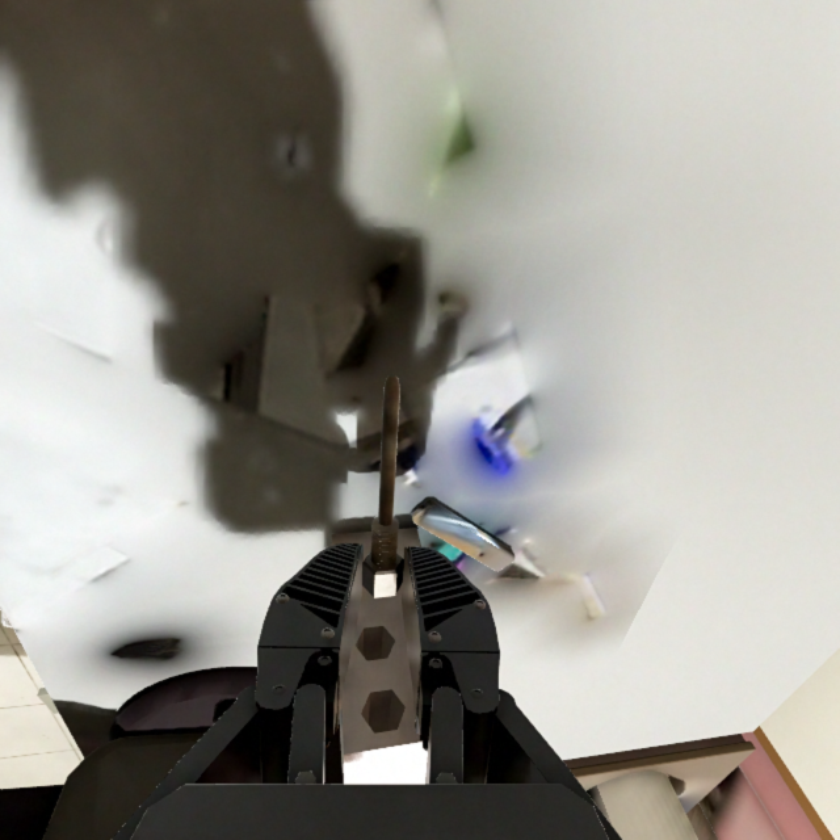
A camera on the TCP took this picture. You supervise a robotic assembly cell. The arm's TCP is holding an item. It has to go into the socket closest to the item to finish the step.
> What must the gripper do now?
Tilt the item's back end 9° closer to the camera, pivoting on its leading end. Shift the item 1.5 mm left and 3.3 mm closer to the camera. Then guide it straight in.
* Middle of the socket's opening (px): [375, 642]
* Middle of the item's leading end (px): [382, 585]
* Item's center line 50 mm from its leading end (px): [387, 477]
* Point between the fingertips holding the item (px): [383, 568]
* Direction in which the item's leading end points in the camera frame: [-0.07, 0.90, 0.44]
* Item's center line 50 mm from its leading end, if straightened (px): [387, 491]
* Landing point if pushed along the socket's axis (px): [379, 635]
